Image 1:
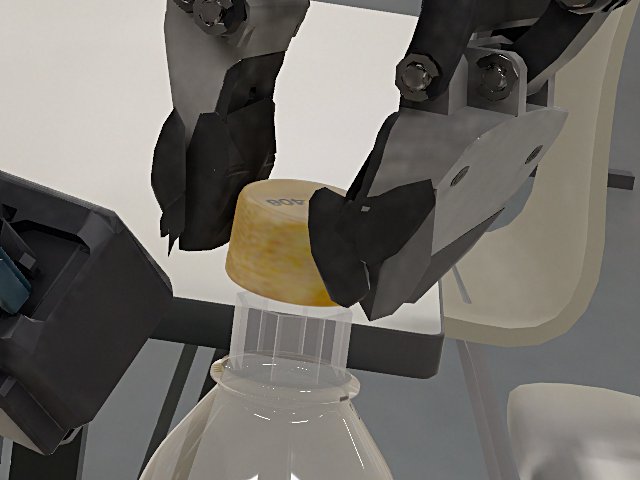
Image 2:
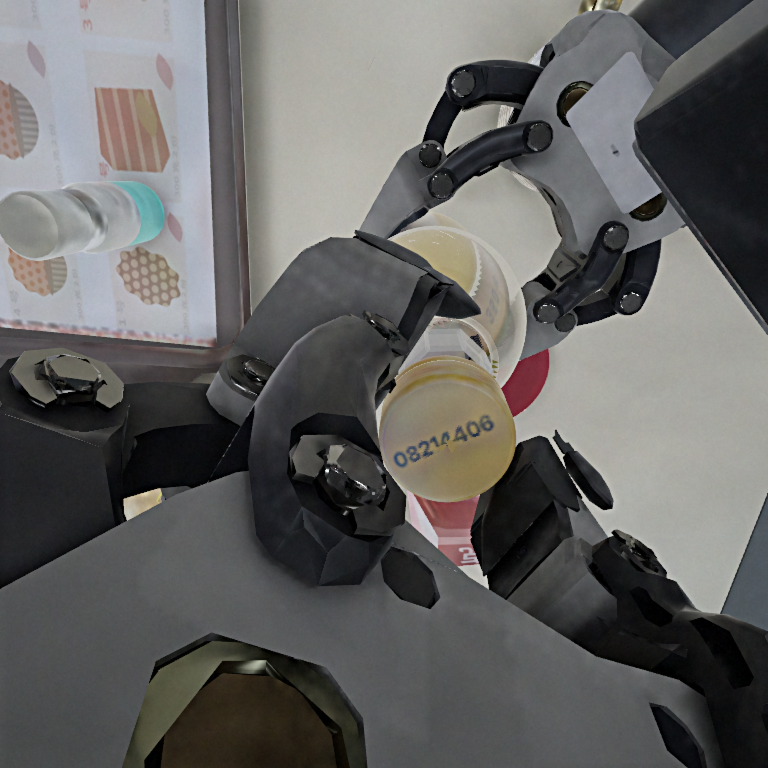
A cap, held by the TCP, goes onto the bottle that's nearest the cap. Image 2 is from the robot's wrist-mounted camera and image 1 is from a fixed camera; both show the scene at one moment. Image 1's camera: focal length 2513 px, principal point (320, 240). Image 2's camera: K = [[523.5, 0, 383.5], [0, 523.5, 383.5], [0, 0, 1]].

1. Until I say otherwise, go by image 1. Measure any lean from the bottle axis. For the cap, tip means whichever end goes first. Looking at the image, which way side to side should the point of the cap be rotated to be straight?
Right
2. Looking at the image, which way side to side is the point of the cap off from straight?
Left
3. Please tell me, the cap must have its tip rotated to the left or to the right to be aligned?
To the right.
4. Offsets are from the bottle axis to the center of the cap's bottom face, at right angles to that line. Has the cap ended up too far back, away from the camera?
Yes
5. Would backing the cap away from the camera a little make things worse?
Yes
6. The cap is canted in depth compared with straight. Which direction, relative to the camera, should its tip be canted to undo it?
Toward the camera
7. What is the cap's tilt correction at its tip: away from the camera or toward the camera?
The tip needs 5° toward the camera.
